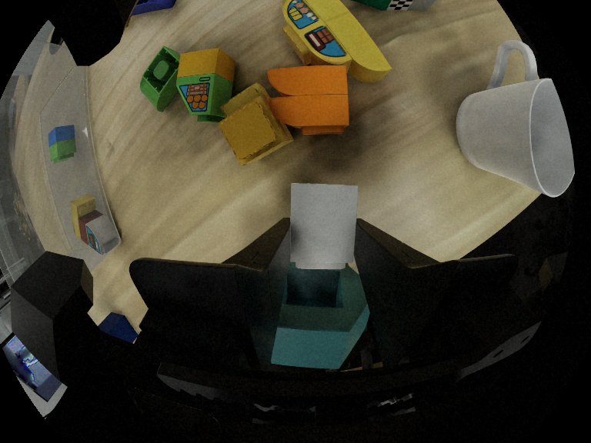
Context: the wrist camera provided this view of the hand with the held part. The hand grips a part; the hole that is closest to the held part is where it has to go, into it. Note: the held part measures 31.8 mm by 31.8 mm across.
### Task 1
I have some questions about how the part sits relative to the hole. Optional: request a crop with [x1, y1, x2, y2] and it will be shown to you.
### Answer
[200, 150, 410, 360]
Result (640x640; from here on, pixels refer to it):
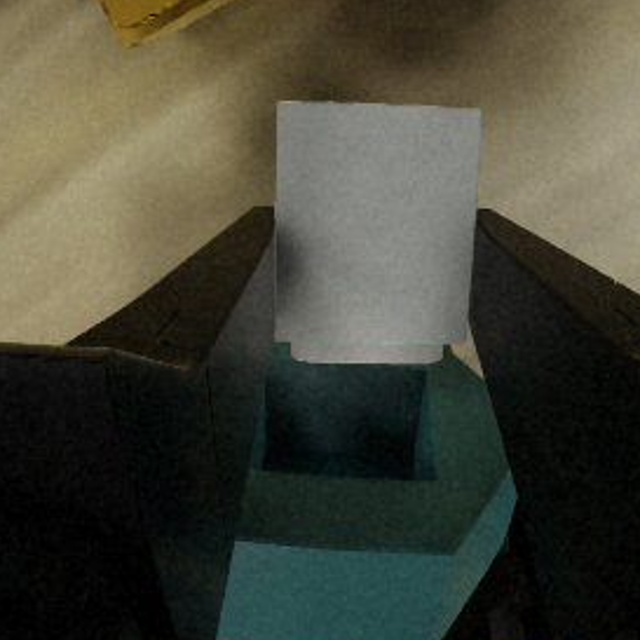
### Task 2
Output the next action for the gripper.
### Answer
Swing the part's rear end 11° towards the camera, pivoting on its leading end. Twist it 5° clockwise, as seen from its rear end. Shift the part 3 mm left and 4 mm towards the camera. Then slide it straight in.
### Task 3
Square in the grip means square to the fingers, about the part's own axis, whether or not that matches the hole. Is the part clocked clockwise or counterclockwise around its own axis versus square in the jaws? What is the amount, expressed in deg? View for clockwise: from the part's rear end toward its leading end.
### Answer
clockwise, 1°
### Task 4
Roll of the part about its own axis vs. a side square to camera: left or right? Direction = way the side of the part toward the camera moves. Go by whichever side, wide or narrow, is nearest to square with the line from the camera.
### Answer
right
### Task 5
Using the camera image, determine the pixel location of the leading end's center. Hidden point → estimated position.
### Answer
[362, 337]
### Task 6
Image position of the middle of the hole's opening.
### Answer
[340, 415]
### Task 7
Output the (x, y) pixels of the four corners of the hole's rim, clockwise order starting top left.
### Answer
[264, 360], [426, 369], [436, 481], [235, 467]
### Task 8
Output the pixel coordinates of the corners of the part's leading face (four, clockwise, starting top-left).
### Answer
[294, 313], [421, 315], [445, 364], [289, 362]
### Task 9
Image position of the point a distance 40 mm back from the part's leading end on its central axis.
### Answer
[372, 120]
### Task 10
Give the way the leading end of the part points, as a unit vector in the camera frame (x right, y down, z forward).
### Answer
[-0.02, 0.98, 0.18]
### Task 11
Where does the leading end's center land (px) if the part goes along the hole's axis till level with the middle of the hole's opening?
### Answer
[357, 404]
